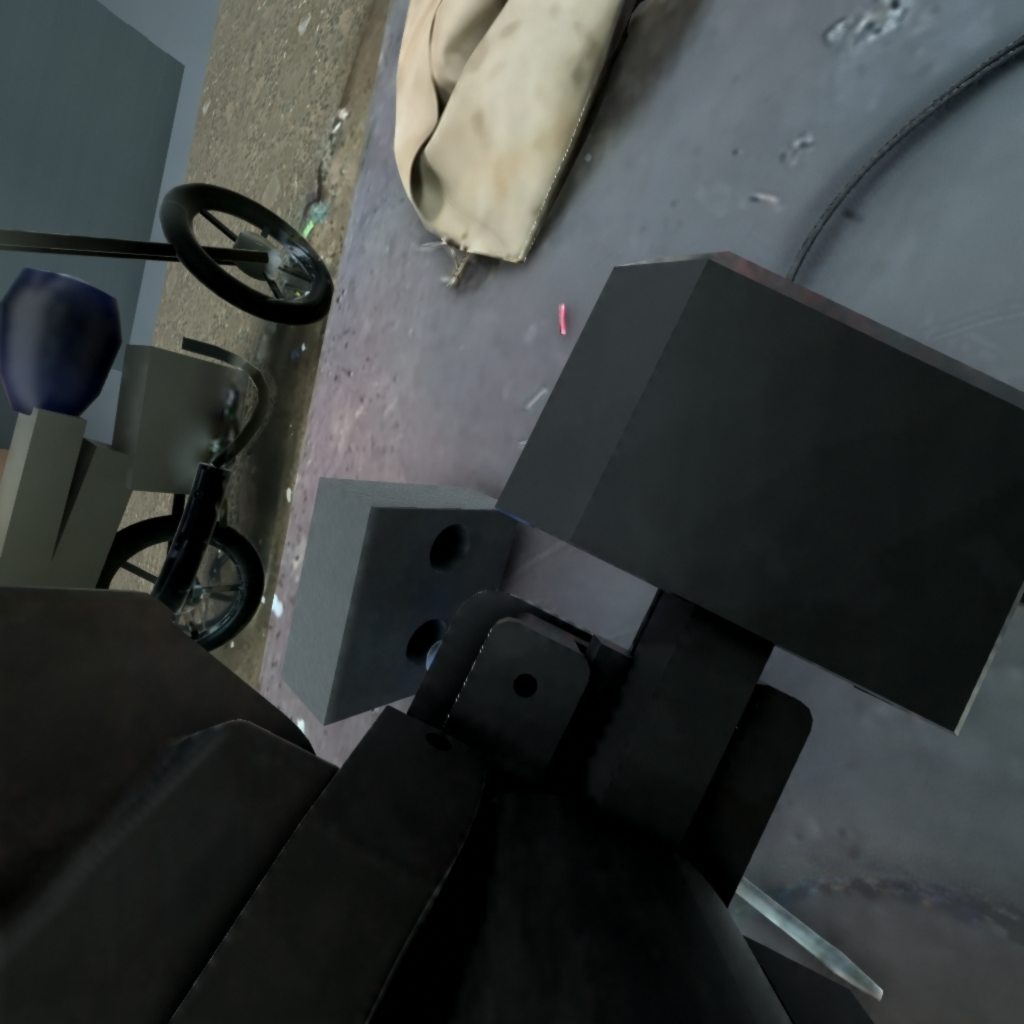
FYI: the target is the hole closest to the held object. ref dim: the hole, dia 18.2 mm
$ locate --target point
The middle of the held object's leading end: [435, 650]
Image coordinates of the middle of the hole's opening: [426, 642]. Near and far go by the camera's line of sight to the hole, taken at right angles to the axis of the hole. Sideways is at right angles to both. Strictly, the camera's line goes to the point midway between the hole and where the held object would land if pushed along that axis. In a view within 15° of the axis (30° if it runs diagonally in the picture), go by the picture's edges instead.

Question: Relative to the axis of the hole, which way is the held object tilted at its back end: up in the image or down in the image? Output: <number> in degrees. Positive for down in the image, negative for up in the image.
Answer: 0.8

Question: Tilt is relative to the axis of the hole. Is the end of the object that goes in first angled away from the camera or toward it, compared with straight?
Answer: toward

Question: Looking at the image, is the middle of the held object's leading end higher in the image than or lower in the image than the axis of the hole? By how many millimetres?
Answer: Lower, 0.5 mm
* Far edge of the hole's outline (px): [438, 651]
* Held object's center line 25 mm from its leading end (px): [486, 691]
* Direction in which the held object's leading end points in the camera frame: [-0.75, -0.39, 0.53]
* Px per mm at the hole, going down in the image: 2.9
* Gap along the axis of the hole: 5.2 mm
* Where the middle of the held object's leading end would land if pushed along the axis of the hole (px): [426, 643]
